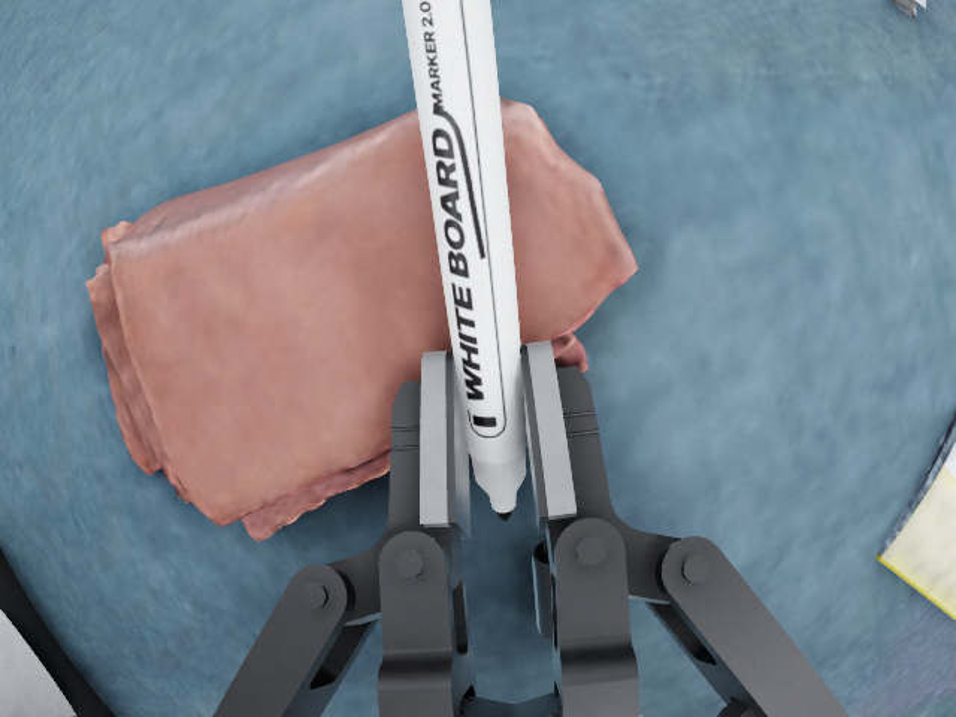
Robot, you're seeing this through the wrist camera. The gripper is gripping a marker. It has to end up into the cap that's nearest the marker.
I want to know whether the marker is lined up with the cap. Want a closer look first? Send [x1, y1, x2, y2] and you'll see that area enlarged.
[380, 360, 650, 630]
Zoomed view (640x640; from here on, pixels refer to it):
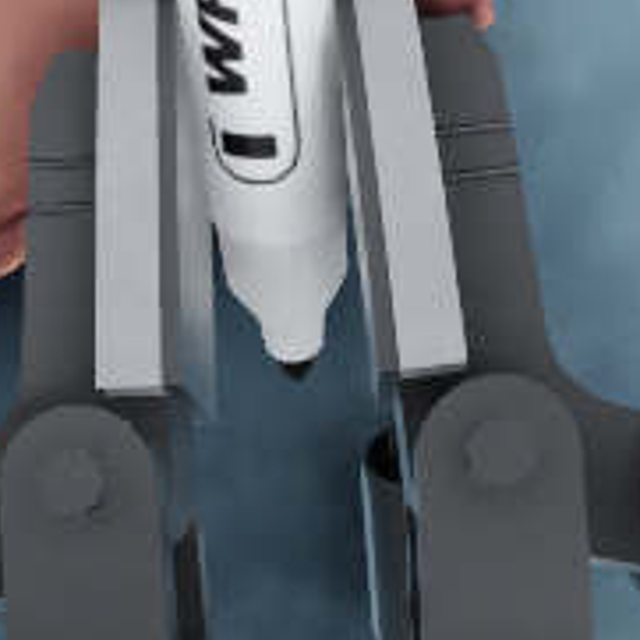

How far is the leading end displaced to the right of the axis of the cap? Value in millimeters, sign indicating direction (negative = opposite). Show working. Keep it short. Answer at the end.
Leading end at (298, 377), cap at (422, 452)
Gap along the axis ≈ 12.2 mm
Pushed straight in, it lands at (308, 460)
Its miss has a component of 115.0 px left
Scale that way ≈ 8.43 px/mm
Offset = 115.0 / 8.43 = 13.6 mm
Answer: -13.6

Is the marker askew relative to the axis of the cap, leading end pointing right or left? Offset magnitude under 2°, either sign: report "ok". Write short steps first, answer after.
Leading end at (298, 377)
30 mm back along its center line: (275, 170)
If it were straight, that would be at (268, 135)
The difference has a component of 7.3 px right
At about 9.88 px/mm, that's 7.3 / 9.88 = 0.7 mm
Its rear end leans asin(0.7 / 30) = 1° that way, so its leading end points left
Answer: ok

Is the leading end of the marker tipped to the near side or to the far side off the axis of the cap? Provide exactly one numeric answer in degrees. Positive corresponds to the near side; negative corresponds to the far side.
-14

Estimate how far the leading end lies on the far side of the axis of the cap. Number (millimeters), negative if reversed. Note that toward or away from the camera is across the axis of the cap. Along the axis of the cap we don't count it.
+0.6

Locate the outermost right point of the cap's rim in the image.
(477, 445)

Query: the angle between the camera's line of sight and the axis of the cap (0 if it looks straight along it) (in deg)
53°

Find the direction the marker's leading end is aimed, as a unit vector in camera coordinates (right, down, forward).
[0.11, 0.88, 0.46]
